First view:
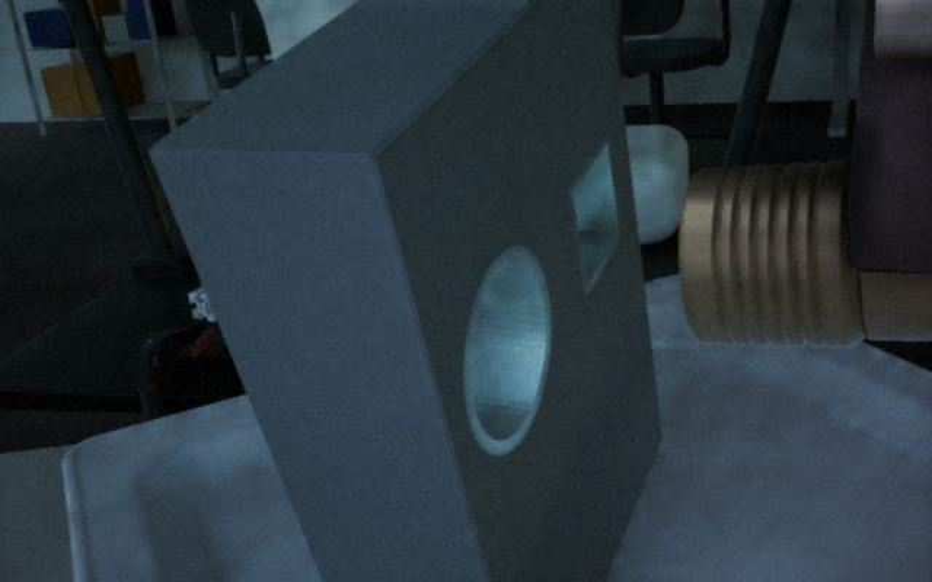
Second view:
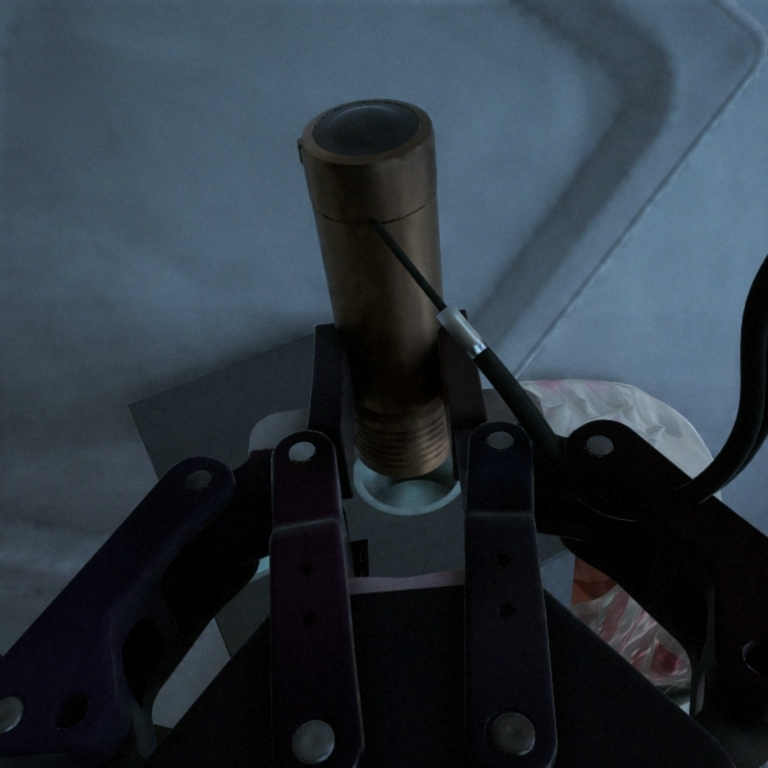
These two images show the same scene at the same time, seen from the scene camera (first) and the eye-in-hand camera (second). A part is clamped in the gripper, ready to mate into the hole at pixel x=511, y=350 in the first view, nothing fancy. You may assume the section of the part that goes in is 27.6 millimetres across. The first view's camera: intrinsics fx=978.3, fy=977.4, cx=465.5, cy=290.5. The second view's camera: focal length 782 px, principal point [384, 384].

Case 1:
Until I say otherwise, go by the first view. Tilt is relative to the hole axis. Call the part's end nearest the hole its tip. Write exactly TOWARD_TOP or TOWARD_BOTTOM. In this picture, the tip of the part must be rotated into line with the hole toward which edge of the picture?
TOWARD_TOP
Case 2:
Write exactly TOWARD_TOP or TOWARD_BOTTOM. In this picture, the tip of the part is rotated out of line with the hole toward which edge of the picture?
TOWARD_BOTTOM
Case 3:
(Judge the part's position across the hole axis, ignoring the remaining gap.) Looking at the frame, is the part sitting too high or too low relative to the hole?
Too high
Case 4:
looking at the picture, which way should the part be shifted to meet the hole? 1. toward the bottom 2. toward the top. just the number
1
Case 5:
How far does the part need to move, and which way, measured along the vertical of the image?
18.2 mm toward the bottom
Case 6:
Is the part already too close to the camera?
Yes
